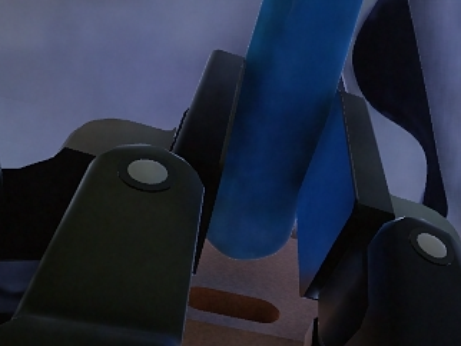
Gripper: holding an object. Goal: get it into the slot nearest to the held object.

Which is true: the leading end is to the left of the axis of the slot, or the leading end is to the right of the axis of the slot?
left
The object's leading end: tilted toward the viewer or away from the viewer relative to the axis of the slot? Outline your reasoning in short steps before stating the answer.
If it were straight, the object would be seen about 63° from end-on
It's seen about 47° from end-on
Its rear end leans 63 - 47 = 16° toward the viewer, so its leading end points away from the viewer
Final answer: away
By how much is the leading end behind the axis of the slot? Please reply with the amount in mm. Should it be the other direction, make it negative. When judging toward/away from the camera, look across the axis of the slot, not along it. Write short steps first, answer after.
Leading end at (234, 256), slot at (231, 304)
Gap along the axis ≈ 5.8 mm
Pushed straight in, it lands at (230, 274)
Its miss has a component of 28.7 px away from the viewer
Scale that way ≈ 2.04 px/mm
Offset = 28.7 / 2.04 = 14.1 mm
Final answer: +14.1
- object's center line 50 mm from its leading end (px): (293, 62)
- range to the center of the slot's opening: 9.6 cm
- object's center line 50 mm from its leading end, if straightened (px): (288, 50)
